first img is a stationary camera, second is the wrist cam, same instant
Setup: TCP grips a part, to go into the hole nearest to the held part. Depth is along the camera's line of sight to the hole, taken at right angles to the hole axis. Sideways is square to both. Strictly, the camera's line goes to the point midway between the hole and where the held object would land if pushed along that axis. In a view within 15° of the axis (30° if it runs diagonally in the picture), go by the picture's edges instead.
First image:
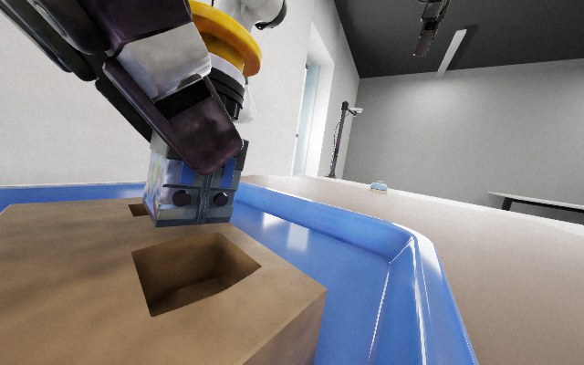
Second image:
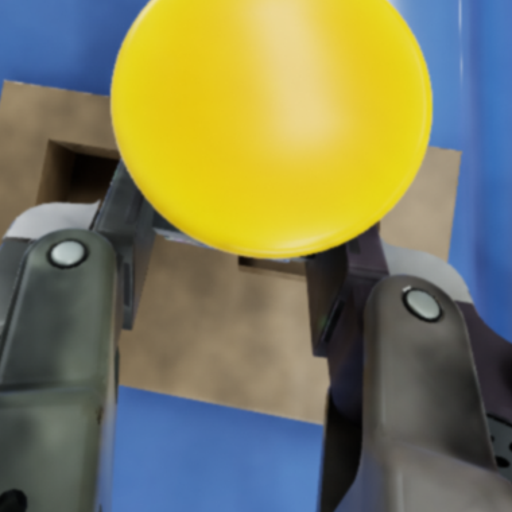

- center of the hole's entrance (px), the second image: [308, 223]

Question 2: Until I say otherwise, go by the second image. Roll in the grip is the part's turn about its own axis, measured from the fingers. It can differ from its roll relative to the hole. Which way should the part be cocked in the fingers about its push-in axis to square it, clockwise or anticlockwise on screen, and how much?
anticlockwise, 3°

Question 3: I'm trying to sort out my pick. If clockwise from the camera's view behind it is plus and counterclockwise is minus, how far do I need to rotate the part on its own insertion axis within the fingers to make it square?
-3°

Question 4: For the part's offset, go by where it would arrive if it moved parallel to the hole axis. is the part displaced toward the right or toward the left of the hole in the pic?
toward the left

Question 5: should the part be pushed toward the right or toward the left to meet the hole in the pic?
toward the right
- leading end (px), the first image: [186, 212]
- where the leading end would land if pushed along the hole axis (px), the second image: [234, 202]
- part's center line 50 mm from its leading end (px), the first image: [207, 103]
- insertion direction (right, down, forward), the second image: [0.05, 0.09, 0.99]

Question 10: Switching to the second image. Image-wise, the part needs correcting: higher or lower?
Lower

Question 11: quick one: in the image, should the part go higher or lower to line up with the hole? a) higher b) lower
b

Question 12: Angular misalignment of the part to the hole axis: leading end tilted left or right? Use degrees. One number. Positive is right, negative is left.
-3

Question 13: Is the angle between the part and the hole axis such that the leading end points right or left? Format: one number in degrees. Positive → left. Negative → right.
+3

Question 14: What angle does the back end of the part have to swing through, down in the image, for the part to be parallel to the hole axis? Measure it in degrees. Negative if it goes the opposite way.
+6
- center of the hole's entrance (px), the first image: [197, 259]

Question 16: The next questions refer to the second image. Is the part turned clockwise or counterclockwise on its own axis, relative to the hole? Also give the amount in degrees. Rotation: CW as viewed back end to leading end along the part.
clockwise, 1 degree
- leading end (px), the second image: [234, 200]
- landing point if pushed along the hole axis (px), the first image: [184, 235]
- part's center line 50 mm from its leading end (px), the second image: [251, 152]
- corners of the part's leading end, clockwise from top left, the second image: [182, 139], [306, 163], [289, 264], [160, 238]

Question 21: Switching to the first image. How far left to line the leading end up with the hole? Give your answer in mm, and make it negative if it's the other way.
-5.3

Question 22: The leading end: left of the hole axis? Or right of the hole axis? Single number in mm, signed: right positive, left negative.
-5.3
